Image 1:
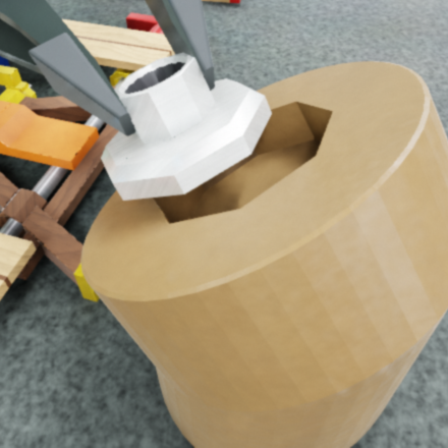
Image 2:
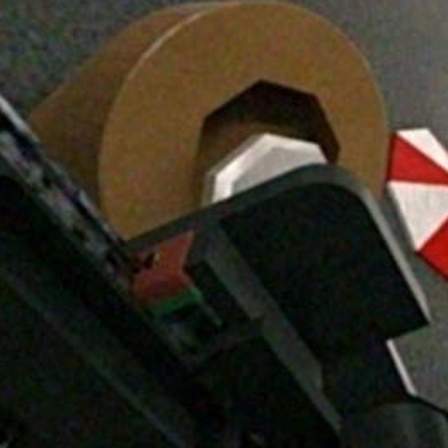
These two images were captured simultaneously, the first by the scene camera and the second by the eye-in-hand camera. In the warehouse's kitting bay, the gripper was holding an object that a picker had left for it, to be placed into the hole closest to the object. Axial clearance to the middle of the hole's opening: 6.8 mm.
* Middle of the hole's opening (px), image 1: (239, 156)
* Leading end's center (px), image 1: (189, 145)
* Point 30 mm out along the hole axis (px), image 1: (182, 59)
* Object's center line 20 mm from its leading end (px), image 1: (158, 83)
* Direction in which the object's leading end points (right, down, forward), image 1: [0.38, 0.80, 0.46]
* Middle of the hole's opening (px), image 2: (272, 166)
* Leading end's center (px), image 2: (269, 215)
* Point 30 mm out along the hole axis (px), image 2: (330, 186)
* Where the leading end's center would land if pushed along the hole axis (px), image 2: (258, 209)
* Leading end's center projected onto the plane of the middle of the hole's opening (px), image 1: (201, 164)
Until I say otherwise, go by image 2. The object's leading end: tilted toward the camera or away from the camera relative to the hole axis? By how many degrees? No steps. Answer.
Toward, 0.8°
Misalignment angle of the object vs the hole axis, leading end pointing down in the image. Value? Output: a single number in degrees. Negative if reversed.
8.1
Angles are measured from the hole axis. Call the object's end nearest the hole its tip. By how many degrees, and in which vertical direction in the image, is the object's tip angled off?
8.1° down
